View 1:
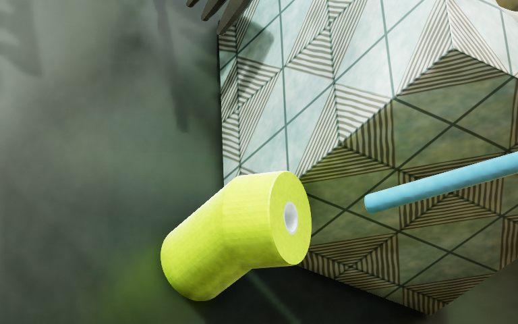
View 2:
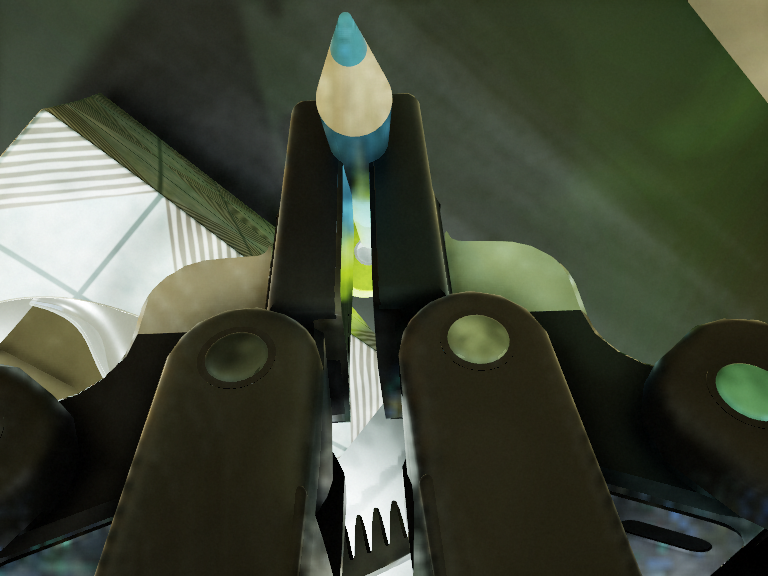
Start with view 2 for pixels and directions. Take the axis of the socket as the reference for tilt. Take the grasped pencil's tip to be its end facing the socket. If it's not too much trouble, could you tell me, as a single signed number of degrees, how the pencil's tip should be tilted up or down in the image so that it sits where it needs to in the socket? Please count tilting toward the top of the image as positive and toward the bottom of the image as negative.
-9°
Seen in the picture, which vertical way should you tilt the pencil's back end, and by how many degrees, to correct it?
Up, 9°
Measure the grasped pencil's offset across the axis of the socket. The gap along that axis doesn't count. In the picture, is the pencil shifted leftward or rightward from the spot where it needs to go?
It's shifted leftward.
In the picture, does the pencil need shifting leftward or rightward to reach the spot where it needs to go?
It needs shifting rightward.
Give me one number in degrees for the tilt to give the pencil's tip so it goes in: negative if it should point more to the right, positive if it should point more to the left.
+7°
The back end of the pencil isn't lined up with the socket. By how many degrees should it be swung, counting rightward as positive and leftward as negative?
+7°
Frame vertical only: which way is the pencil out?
Toward the bottom
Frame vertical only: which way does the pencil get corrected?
Toward the top
